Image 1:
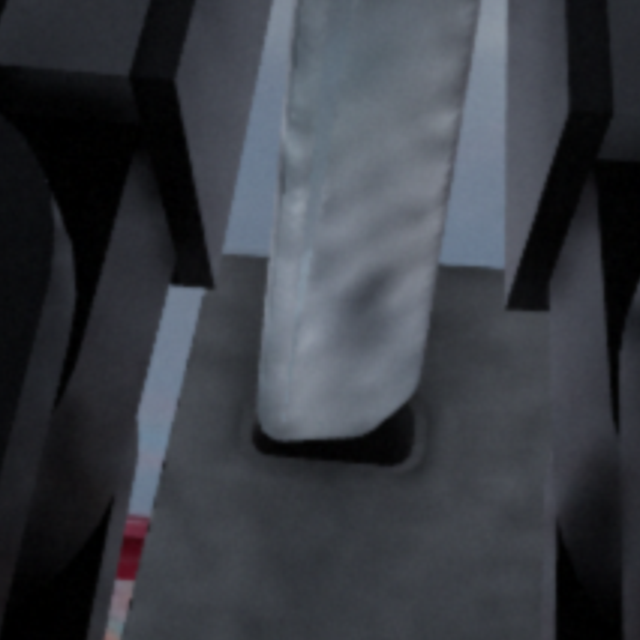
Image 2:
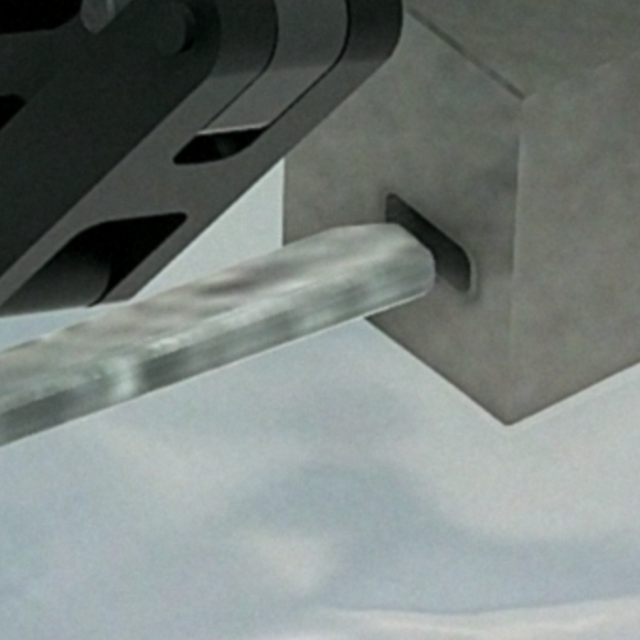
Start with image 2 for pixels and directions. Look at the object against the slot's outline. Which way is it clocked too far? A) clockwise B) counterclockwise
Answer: B
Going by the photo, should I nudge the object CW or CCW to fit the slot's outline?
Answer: Nudge it 15° CW.
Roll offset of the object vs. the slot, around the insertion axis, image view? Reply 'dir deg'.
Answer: ccw 15
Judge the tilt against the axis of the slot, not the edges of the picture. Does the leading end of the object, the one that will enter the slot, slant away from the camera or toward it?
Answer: away
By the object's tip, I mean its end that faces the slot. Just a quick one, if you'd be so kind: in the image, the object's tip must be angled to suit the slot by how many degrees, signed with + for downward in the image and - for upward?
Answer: -3°
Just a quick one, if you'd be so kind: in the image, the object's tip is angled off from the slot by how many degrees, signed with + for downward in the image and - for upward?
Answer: +3°
